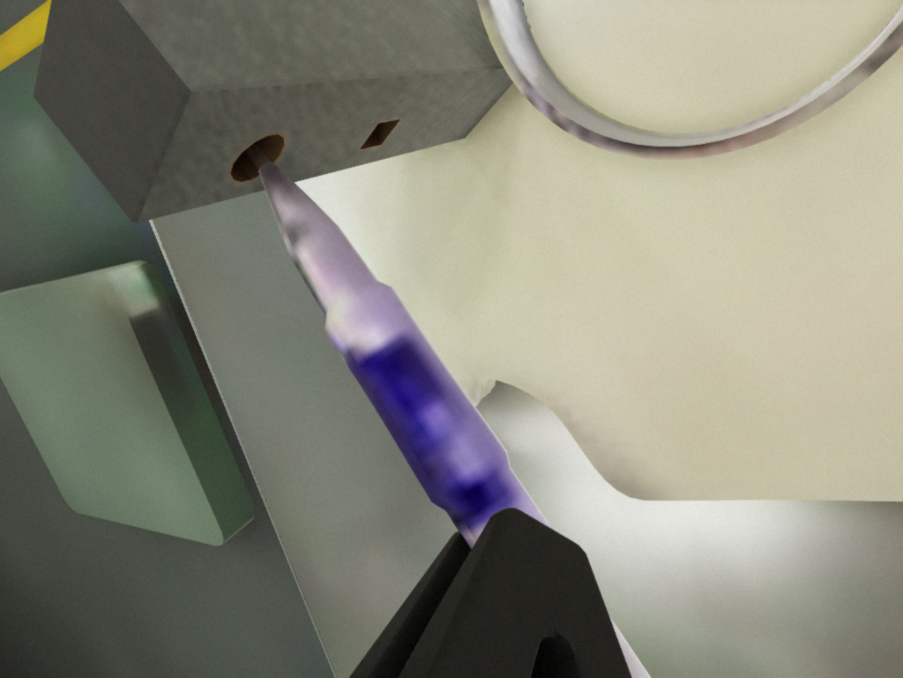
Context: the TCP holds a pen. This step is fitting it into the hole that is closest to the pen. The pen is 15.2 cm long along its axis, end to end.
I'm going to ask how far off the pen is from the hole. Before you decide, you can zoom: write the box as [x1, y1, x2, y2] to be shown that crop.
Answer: [150, 100, 400, 350]
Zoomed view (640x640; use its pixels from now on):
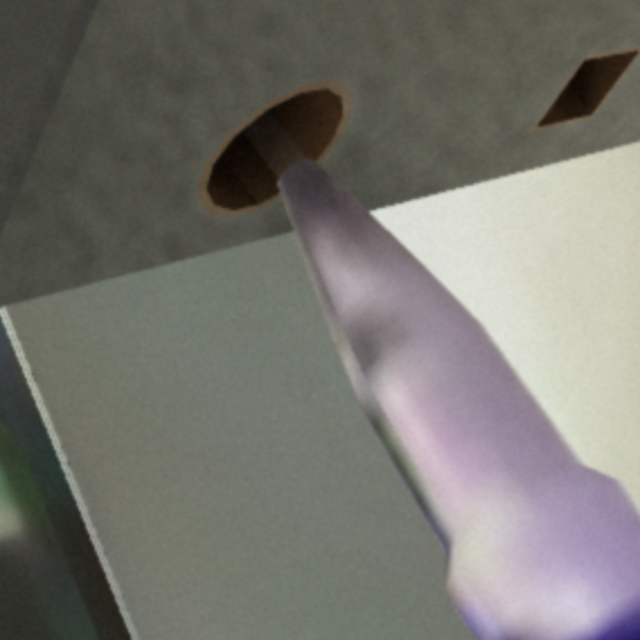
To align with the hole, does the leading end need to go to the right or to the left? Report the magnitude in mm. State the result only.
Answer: Right, 0.1 mm
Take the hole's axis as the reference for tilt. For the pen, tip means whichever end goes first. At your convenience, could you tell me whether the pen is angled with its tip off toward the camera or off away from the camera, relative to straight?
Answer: Away
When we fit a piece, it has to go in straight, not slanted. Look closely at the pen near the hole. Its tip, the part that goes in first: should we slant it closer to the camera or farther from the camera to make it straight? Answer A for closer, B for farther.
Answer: A
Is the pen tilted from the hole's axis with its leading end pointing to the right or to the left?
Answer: Right
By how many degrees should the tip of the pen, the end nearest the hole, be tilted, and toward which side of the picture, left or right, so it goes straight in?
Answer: 4° to the left
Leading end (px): (296, 174)
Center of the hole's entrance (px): (279, 151)
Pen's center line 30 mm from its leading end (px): (575, 591)
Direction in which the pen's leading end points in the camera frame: [-0.56, -0.82, 0.11]
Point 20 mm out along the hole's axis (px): (489, 416)
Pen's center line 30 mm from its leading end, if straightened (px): (612, 573)
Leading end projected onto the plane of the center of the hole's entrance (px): (277, 150)
